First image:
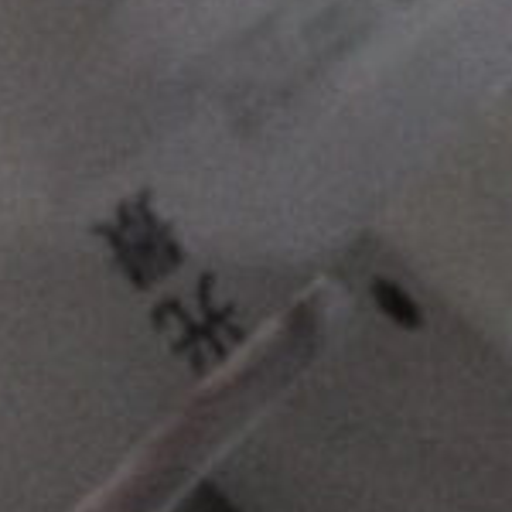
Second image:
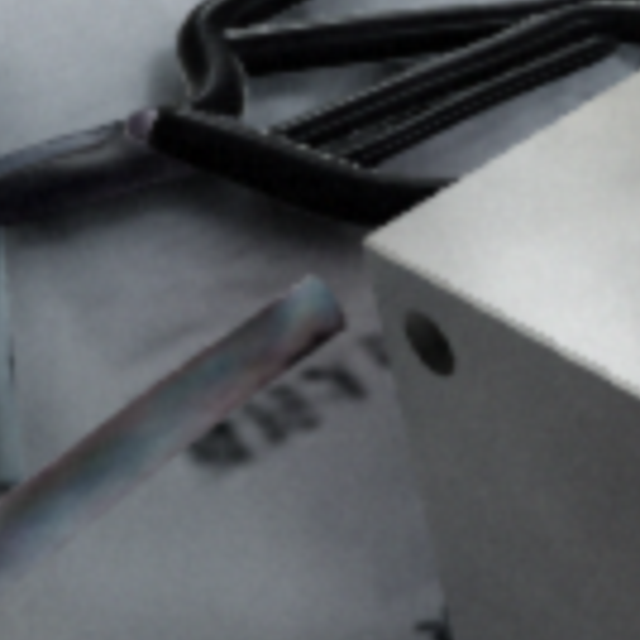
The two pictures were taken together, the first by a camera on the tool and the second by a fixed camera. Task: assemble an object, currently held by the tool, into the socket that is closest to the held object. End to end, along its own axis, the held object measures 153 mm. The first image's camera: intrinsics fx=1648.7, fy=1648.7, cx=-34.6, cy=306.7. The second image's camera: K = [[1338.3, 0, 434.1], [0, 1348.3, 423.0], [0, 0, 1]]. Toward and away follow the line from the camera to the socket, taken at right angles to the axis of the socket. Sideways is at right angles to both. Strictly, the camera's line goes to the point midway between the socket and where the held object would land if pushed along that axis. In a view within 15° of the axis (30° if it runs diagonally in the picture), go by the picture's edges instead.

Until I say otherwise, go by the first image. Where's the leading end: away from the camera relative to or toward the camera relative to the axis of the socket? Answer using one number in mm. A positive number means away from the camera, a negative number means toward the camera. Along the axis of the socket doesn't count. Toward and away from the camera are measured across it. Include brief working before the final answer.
The first image: leading end at [341, 297], socket at [395, 303]
The second image: leading end at [328, 301], socket at [429, 343]
Let g be the gap along the axis, d the offset away from the first image's camera, and s the offset downward in the first image
s ≈ -3.4 mm
In the first image it looks 2.6 mm out along the axis: 0.9 g + 0.43 d + 0.01 s = 2.6
In the second image it looks -6.7 mm across the axis (down is positive): 0.75 d + 0.67 s = -6.7
Solving: g = 5.7 mm, d = -5.9 mm
Answer: -5.9
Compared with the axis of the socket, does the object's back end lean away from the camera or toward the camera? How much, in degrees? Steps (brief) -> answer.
If it were straight, the object would be seen about 66° from end-on
It's seen about 71° from end-on
Its back end leans 71 - 66 = 5° away from the camera, so its leading end points toward the camera
Answer: away, 5°
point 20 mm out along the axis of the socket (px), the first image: [233, 462]
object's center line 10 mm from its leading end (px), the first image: [254, 382]
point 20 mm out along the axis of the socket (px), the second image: [217, 485]
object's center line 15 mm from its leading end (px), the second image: [166, 423]
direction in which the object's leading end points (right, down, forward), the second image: [0.72, -0.59, 0.35]
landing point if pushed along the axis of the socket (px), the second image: [387, 264]
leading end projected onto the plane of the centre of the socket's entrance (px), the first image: [388, 252]
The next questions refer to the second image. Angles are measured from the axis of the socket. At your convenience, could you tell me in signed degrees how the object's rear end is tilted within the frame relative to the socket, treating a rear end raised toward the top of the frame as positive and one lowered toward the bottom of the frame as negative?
-4°
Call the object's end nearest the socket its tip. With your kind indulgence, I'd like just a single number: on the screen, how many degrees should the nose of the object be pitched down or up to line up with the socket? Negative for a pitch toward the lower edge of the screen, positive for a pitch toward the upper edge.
-4°
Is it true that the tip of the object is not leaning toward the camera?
No
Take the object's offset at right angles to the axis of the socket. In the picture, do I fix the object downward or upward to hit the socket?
Fix it downward in the picture.
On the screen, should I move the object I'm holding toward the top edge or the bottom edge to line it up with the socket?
bottom
